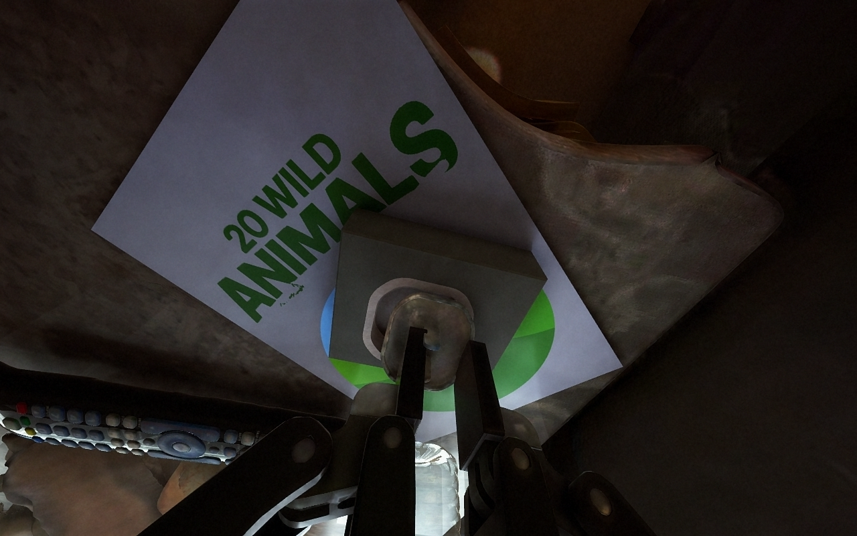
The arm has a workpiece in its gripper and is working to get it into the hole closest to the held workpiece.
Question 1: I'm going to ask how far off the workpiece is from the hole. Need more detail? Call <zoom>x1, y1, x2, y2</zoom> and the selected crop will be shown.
<zoom>340, 220, 550, 430</zoom>
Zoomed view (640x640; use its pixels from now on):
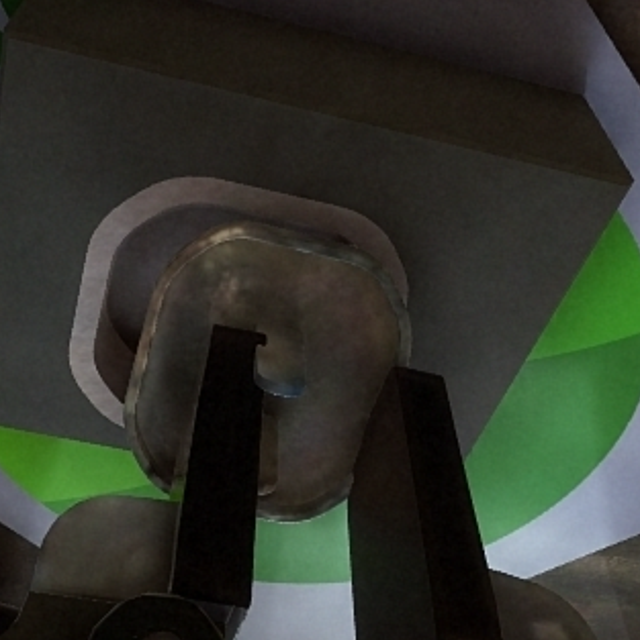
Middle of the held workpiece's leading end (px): [266, 369]
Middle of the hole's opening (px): [232, 332]
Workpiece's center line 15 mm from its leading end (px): [266, 430]
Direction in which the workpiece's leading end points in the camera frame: [0.00, -0.21, 0.98]
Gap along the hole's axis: 7.0 mm
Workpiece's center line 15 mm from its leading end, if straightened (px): [262, 466]
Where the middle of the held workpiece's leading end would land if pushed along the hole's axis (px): [267, 331]
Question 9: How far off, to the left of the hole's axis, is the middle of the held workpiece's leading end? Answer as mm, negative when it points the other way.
-4.8
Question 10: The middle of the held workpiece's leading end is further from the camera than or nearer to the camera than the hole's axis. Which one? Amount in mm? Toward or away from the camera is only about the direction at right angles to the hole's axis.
Nearer, 0.6 mm
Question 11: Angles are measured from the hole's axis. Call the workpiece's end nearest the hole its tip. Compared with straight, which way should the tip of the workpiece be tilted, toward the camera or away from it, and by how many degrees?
Toward the camera, 20°
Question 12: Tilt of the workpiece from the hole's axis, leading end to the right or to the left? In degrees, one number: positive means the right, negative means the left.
0
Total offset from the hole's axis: 4.9 mm
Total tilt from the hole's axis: 20°
